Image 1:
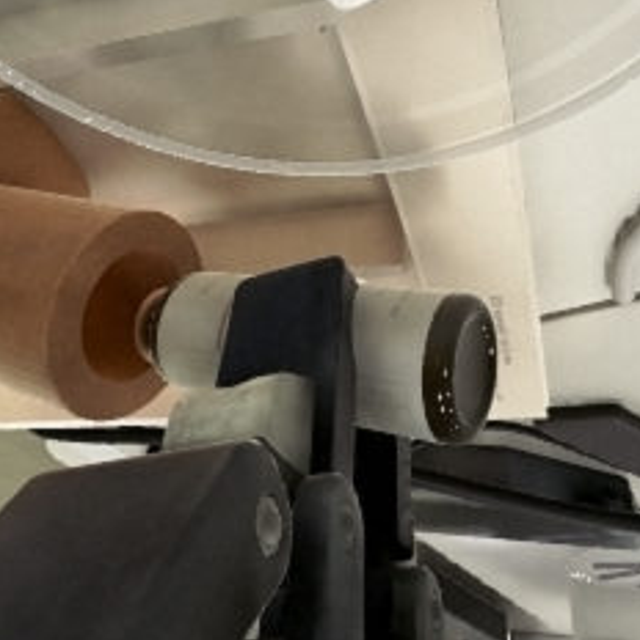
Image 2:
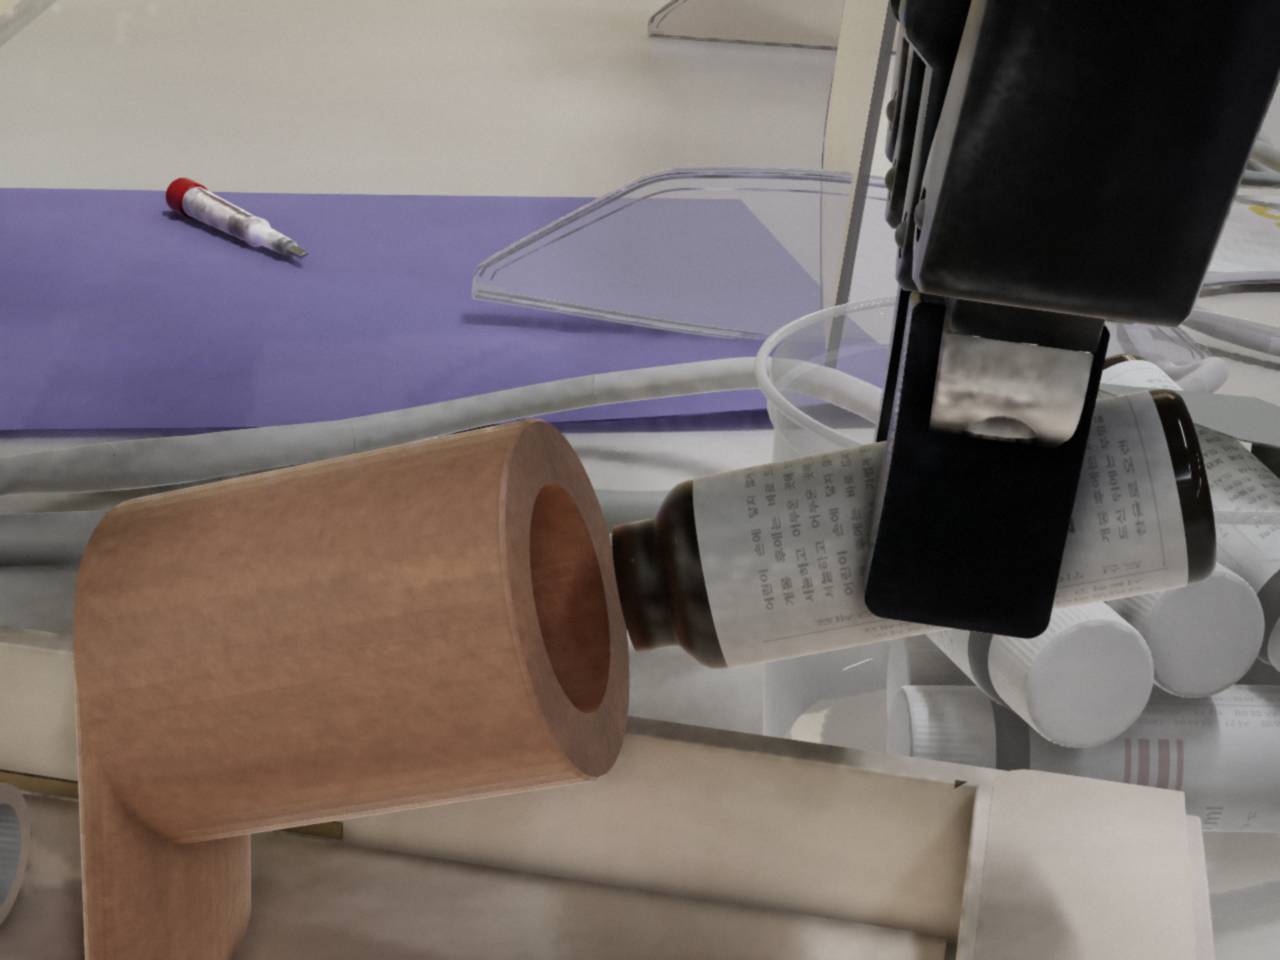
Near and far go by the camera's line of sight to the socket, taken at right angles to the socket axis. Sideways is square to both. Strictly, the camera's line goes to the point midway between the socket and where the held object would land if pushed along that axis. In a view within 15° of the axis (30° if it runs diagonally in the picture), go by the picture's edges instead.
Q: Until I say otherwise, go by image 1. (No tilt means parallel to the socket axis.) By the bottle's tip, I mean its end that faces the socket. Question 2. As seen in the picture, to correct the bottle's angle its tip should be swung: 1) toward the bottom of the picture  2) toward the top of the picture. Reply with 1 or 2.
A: 2

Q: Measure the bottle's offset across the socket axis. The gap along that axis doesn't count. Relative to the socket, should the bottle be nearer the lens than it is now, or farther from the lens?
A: Nearer

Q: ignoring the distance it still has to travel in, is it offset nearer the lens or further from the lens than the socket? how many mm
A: further from the lens, 0.9 mm

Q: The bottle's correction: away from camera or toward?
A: Toward the camera.

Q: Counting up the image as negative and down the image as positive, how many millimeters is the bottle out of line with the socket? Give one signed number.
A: +0.6 mm

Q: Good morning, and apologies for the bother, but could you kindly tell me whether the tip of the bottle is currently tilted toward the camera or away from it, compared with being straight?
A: Away

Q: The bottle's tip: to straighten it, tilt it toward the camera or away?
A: Toward, by 6°.
